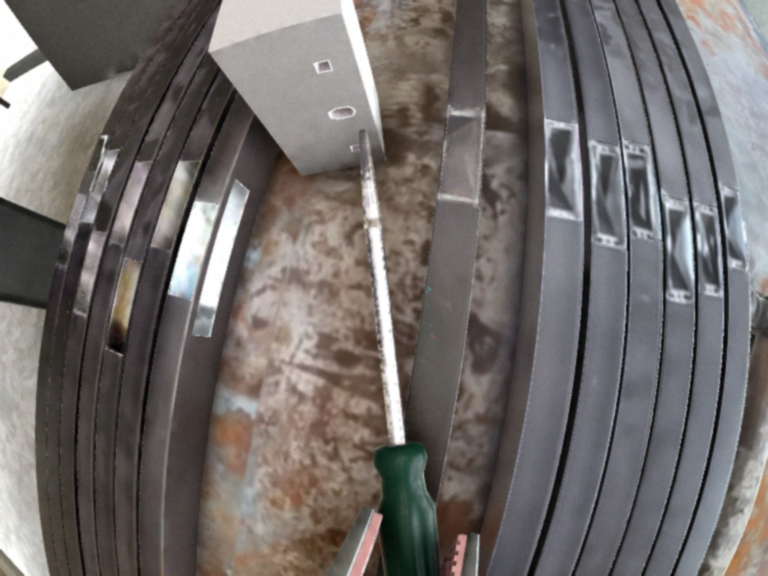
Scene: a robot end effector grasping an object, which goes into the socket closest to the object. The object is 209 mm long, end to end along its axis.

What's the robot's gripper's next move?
Shift the object 8 mm left and 3 mm away from the camera. Then guide it straight in.
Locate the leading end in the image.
(362, 129)
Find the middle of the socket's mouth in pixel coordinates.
(342, 113)
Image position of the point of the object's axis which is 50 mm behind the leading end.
(374, 236)
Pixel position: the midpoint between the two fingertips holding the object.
(414, 539)
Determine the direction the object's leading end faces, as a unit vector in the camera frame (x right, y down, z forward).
[-0.11, -0.97, 0.22]
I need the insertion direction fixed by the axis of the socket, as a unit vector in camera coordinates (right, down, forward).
[-0.10, -0.98, 0.19]
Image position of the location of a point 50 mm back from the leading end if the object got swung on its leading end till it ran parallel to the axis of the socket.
(373, 238)
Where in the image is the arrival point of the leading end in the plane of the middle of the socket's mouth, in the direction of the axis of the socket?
(360, 107)
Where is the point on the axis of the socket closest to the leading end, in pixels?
(343, 135)
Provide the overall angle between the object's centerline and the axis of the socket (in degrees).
2°
